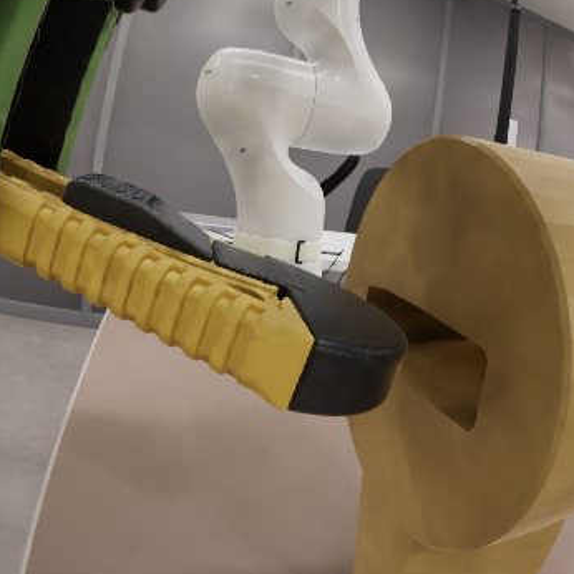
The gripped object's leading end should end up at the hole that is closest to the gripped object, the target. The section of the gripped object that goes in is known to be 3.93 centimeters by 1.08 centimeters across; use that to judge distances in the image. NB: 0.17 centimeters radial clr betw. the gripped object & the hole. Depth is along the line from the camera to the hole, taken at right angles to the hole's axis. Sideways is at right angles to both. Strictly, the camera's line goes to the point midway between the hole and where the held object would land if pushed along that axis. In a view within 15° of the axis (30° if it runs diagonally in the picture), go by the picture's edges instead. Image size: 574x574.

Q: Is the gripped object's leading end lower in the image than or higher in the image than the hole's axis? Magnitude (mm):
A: 0 mm
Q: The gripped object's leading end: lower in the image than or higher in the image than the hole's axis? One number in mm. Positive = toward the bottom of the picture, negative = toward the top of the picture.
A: 0
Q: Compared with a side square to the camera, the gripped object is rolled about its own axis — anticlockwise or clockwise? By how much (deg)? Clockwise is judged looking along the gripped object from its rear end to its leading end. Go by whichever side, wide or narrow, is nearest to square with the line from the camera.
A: 17 deg clockwise
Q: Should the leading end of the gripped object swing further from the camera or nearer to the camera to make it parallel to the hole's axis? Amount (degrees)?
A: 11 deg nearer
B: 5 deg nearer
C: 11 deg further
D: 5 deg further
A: B
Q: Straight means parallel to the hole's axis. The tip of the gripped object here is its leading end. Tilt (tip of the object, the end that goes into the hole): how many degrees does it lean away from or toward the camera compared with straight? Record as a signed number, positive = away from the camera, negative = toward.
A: 5°
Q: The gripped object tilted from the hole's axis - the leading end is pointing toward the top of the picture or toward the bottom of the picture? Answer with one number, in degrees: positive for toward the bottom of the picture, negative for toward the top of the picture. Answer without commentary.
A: 13
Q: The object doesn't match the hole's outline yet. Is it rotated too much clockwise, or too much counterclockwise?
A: It's rotated too much clockwise.
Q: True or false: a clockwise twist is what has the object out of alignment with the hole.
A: True
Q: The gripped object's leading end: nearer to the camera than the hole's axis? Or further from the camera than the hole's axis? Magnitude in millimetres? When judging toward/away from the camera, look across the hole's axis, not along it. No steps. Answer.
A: 4 mm nearer
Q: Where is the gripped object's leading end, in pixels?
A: (385, 346)
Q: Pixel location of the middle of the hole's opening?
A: (410, 344)
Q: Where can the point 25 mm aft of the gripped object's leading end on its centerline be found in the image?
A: (232, 302)
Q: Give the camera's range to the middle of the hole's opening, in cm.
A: 8.2 cm
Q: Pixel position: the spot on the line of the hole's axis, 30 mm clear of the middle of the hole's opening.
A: (231, 341)
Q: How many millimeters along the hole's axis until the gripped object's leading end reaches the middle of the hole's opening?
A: 7 mm
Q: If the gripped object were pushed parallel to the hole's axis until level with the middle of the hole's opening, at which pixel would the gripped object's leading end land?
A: (421, 345)
